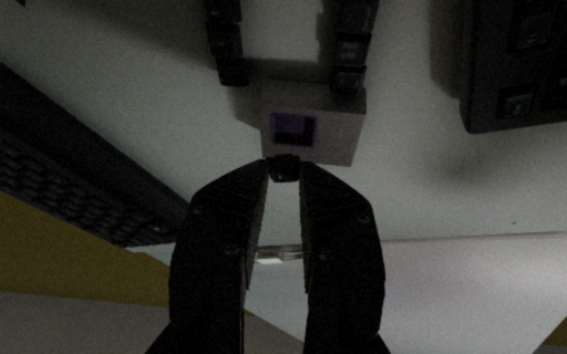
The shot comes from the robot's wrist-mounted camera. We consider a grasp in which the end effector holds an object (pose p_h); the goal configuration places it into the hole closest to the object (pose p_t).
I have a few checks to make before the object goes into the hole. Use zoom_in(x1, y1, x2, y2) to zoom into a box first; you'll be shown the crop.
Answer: zoom_in(230, 70, 350, 190)
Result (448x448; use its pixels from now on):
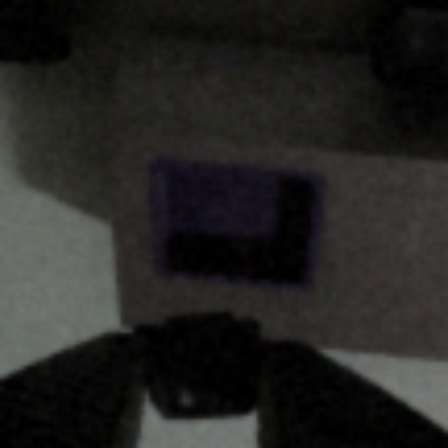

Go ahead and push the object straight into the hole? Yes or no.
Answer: No. Tilt the object's rear end 6° left and 5° away from the camera, pivoting on its leading end. Twist it 8° clockwise, as seen from its rear end. Then guide it straight in.

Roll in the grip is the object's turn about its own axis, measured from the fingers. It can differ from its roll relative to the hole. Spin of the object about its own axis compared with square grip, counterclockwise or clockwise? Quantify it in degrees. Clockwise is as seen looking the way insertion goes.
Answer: counterclockwise, 9°

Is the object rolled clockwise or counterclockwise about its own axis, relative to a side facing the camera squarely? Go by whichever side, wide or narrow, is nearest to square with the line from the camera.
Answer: counterclockwise
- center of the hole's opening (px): (234, 228)
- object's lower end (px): (203, 336)
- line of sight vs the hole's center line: 46°
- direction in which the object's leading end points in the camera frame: [0.03, -0.77, 0.64]
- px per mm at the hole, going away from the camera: 4.4
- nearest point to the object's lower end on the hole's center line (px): (216, 335)
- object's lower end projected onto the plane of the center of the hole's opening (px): (223, 230)
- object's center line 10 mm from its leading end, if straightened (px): (194, 390)
